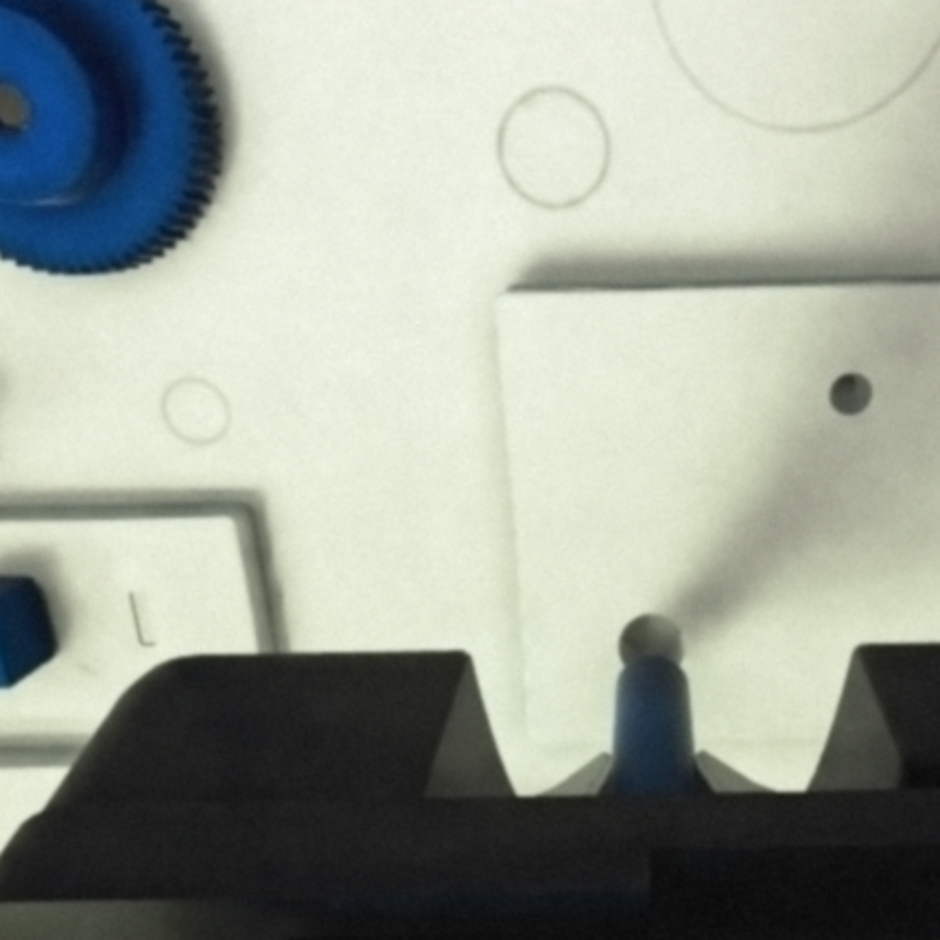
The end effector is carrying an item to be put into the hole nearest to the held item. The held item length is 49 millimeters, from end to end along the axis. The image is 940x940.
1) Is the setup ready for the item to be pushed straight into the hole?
No. Shift the item 2 mm nearer to the camera. Then push it straight in.

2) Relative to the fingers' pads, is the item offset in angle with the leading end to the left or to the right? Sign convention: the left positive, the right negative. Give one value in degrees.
0
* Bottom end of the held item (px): [652, 686]
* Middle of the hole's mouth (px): [651, 647]
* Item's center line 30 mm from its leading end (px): [653, 770]
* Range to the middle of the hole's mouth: 20.2 cm
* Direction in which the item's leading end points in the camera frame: [0.00, -0.34, 0.94]
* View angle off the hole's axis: 26 degrees
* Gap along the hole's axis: 15 mm
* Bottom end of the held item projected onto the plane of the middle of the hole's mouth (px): [651, 654]
